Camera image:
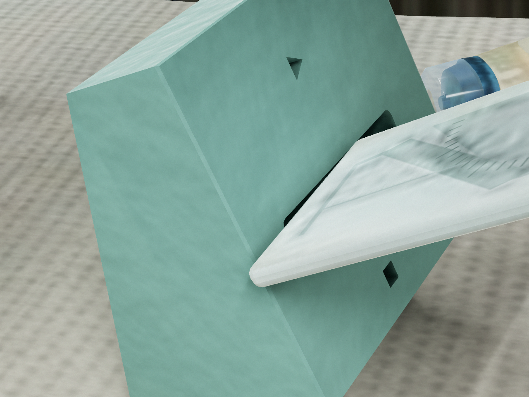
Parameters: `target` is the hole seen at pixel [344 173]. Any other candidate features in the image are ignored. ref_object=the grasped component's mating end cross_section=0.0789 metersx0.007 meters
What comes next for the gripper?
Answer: Tilt the grasped component's back end 5.5° toward the bottom of the picture and 3.1° away from the viewer, pivoting on its leading end. Turn it 2.4° clockwise, as seen from its back end. Shift the grasped component 9.6 mm toward the top of the picture and 29.8 mm away from the viewer. Then slide it straight in.

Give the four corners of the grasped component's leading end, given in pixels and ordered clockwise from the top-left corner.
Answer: (355, 140), (364, 155), (255, 290), (243, 273)

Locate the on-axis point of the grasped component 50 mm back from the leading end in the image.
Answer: (436, 170)

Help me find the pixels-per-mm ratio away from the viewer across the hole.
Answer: 1.7

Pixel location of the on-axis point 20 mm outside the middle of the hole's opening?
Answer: (393, 163)

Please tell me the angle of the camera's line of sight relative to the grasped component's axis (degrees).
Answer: 50.3°

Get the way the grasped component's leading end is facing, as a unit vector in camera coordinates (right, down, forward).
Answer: [-0.71, 0.23, 0.67]

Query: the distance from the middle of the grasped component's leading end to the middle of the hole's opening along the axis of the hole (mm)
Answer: 4.4 mm

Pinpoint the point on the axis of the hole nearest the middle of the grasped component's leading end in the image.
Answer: (355, 171)

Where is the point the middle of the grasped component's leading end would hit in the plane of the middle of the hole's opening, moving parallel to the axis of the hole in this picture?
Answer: (297, 211)

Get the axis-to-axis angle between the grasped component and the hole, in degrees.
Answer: 6.3°
